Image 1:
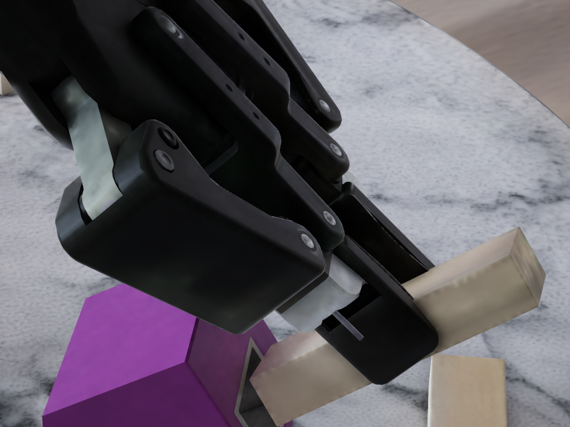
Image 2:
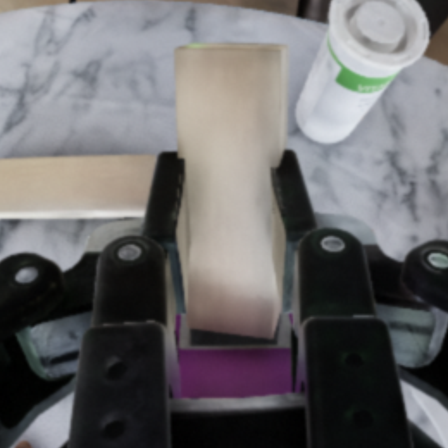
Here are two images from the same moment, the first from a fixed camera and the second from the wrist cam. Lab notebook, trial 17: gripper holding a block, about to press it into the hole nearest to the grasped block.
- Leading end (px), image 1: (273, 385)
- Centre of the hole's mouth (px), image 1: (262, 403)
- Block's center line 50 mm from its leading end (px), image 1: (440, 306)
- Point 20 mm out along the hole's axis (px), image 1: (329, 379)
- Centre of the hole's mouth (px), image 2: (236, 328)
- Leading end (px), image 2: (234, 319)
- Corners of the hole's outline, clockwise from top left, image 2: (189, 313), (280, 312), (288, 344), (187, 345)
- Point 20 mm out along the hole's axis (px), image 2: (238, 266)
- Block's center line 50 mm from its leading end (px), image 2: (233, 148)
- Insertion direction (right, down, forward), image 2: [-0.03, 0.94, 0.34]
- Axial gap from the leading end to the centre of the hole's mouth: 5.2 mm
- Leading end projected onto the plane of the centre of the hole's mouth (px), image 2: (234, 334)
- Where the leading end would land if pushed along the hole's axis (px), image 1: (256, 391)

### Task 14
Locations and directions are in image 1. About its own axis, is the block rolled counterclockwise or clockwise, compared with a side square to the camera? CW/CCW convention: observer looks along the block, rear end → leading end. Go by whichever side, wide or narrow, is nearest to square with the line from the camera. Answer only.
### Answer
Counterclockwise

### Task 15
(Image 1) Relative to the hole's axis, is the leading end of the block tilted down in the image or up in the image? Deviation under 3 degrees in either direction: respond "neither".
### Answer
Down

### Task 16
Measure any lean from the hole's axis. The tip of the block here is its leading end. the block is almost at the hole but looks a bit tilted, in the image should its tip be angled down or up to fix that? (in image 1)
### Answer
its tip should be angled up.

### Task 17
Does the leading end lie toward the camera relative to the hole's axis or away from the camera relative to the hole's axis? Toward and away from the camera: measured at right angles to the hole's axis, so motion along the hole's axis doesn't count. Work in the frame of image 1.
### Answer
Toward

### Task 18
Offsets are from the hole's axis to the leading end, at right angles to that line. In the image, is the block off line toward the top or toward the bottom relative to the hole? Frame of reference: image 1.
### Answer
Toward the top

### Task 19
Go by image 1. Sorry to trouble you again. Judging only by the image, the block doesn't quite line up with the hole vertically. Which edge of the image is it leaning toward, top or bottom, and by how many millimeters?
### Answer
Top, 3.5 mm

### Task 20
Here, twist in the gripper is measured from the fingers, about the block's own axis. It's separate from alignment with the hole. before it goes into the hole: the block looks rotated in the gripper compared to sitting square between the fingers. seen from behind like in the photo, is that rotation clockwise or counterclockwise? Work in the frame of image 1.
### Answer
clockwise

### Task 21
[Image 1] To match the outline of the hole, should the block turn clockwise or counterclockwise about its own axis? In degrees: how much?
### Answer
Counterclockwise, 16 degrees

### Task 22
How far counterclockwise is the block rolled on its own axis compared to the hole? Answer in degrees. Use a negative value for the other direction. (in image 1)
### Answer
-16

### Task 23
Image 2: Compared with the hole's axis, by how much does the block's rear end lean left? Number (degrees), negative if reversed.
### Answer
1
